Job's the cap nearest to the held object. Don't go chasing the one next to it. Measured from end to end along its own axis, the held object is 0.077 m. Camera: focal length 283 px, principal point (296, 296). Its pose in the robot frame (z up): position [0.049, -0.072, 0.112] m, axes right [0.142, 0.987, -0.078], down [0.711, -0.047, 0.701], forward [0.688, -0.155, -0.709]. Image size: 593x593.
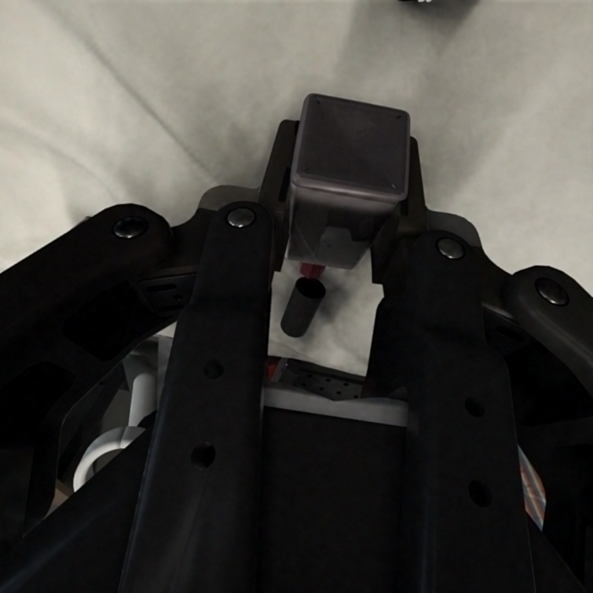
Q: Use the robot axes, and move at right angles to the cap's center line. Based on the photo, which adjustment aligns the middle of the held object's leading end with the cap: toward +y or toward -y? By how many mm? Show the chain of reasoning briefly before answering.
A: Move to the right ≈ 3.8 mm, along [0.40, 0.89, 0.22]
Move further from the camera ≈ 1.0 mm, along [0.09, 0.20, -0.98]
y: 3.8 × 0.89 + 1.0 × 0.2 = 3.6 mm
Answer: +y, 3.6 mm

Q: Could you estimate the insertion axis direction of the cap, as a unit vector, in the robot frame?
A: [0.91, -0.41, 0.00]

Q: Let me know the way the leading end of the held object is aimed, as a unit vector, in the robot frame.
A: [0.84, -0.24, -0.48]

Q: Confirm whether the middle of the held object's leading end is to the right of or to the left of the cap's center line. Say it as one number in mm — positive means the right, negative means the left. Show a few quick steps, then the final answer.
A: Leading end at (311, 267), cap at (310, 287)
Gap along the axis ≈ 13.0 mm
Pushed straight in, it lands at (303, 285)
Its miss has a component of 7.2 px to the left
Scale that way ≈ 1.9 px/mm
Offset = 7.2 / 1.9 = 3.8 mm
Answer: -3.8

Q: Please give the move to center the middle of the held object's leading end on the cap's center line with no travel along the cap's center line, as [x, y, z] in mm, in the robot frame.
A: [1.6, 3.6, -0.1]

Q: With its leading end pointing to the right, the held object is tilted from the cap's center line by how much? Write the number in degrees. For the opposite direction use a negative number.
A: 1

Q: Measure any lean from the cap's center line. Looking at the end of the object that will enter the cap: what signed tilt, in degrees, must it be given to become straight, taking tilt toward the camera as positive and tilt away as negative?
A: 29°

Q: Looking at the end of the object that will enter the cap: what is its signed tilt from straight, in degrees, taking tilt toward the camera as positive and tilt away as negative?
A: -29°

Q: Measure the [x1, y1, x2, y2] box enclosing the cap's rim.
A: [298, 277, 323, 297]

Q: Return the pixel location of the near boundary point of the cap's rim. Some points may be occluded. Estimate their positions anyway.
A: (307, 295)

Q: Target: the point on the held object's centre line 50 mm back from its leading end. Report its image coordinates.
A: (332, 208)

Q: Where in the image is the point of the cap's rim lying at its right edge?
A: (323, 292)

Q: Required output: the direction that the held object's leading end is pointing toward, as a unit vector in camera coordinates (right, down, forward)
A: [-0.08, 0.28, 0.96]

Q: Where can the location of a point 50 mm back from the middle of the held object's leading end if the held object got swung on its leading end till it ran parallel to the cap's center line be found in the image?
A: (353, 167)
